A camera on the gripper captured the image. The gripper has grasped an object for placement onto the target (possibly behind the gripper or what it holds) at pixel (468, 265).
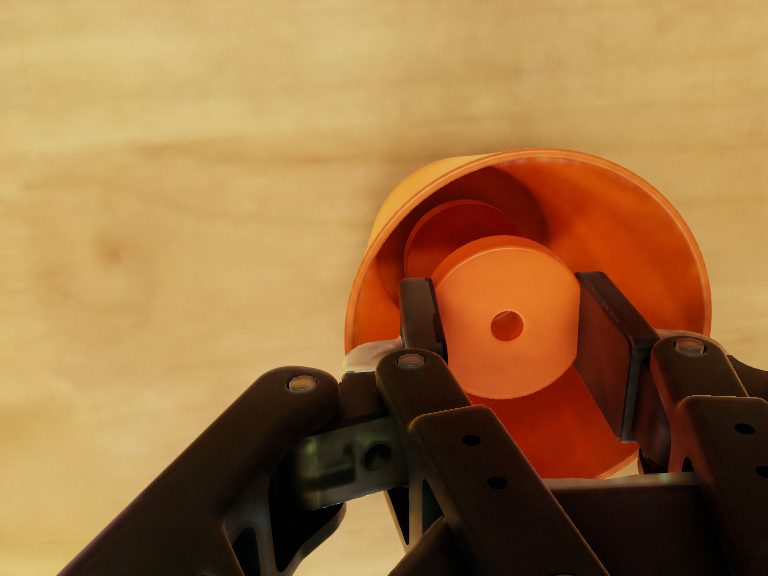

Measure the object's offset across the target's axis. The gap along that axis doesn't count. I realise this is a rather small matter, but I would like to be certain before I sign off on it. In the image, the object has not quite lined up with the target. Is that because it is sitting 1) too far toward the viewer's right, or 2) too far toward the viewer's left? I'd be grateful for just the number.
2
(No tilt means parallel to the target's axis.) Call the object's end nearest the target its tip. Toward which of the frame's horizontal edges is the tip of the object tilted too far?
Toward the top edge
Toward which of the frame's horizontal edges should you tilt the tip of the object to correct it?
Toward the bottom edge
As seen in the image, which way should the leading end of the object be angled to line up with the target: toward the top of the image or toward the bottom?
bottom
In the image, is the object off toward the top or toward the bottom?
Top
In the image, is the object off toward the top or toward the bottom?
Top
